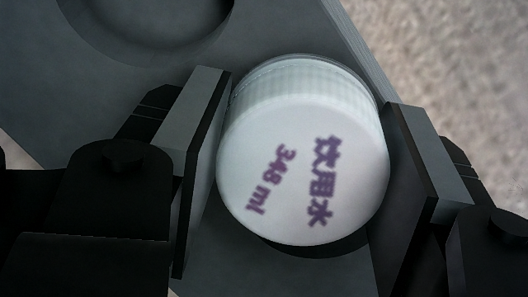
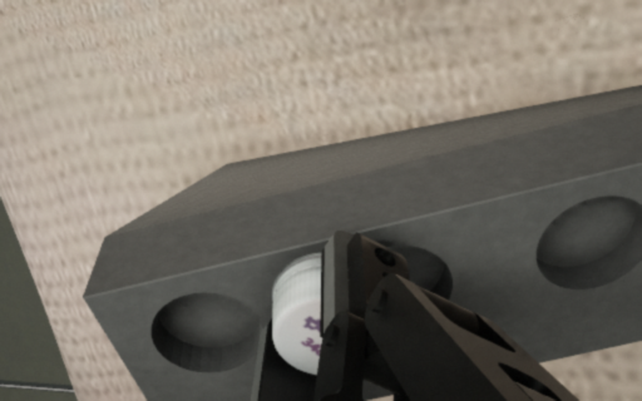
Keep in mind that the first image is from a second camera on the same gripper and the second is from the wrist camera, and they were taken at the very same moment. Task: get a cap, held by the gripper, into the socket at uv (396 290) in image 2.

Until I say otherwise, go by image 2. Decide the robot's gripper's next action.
Tilt the cap's tail end 4 degrees right, pivoting on its leading end. Shift the cap 20.8 mm right and 6.8 mm to the far side. Then slide it straight in.

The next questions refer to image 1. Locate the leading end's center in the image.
(300, 128)

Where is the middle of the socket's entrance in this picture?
(316, 202)

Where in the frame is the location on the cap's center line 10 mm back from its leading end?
(299, 151)

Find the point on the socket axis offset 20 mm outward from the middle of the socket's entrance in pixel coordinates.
(320, 264)

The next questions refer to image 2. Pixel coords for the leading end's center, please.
(325, 294)

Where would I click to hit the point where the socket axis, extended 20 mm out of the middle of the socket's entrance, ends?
(407, 338)

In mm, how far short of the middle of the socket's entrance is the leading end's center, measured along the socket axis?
3.9 mm

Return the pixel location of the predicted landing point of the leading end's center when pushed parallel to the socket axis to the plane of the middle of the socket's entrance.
(324, 285)

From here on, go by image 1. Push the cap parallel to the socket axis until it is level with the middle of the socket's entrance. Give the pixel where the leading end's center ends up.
(300, 118)

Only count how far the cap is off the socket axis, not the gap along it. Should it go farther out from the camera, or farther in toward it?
Farther out from the camera, 21.7 mm.

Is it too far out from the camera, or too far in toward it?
Too far in toward the camera, 21.7 mm.

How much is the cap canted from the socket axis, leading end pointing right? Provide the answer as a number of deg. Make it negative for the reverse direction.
1
